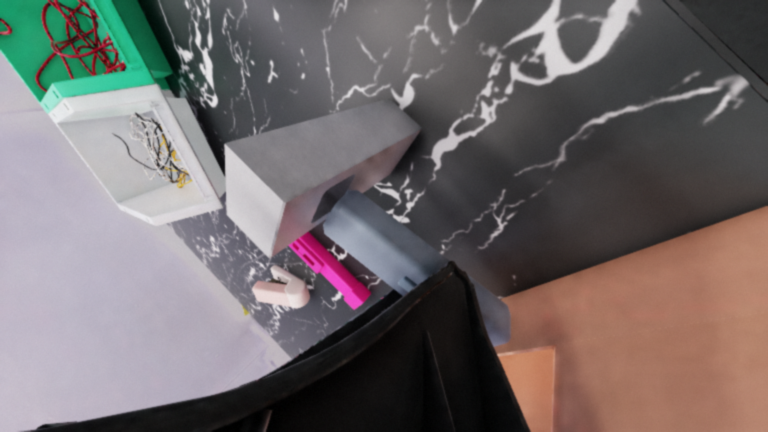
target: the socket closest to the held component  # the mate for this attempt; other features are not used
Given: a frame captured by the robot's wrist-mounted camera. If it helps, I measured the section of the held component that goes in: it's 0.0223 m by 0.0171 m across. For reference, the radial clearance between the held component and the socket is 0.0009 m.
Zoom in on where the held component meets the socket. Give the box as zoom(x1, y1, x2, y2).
zoom(290, 160, 470, 340)
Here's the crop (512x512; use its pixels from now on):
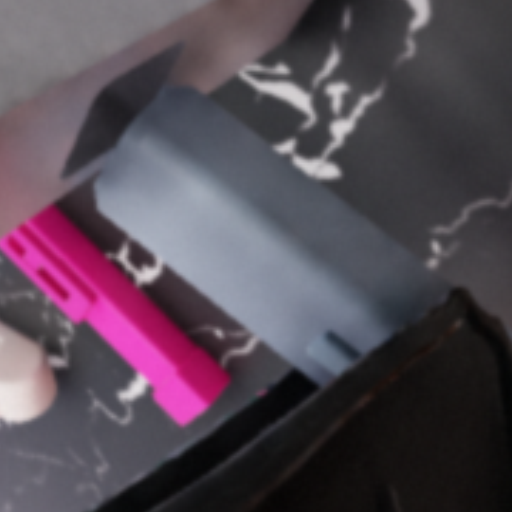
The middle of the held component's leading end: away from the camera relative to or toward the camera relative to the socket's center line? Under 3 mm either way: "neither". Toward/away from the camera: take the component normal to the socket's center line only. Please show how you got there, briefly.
Leading end at (131, 136), socket at (121, 112)
Gap along the axis ≈ 1.1 mm
Pushed straight in, it lands at (126, 131)
Its miss has a component of 17.3 px away from the camera
Scale that way ≈ 1.68 px/mm
Offset = 17.3 / 1.68 = 10.3 mm
Final answer: Away
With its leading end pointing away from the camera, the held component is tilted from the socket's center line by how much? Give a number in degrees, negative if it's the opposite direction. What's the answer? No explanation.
-6
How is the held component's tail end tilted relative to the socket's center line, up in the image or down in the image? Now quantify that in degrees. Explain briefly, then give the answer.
Leading end at (131, 136)
50 mm back along its center line: (374, 325)
If it were straight, that would be at (358, 357)
The difference has a component of 34.2 px up in the image
At about 6.3 px/mm, that's 34.2 / 6.3 = 5.4 mm
Its tail end leans asin(5.4 / 50) = 6° that way, so its leading end points down in the image
Final answer: 6 degrees up
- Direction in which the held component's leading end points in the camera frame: [-0.79, -0.62, -0.04]
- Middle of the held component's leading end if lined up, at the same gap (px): (126, 117)
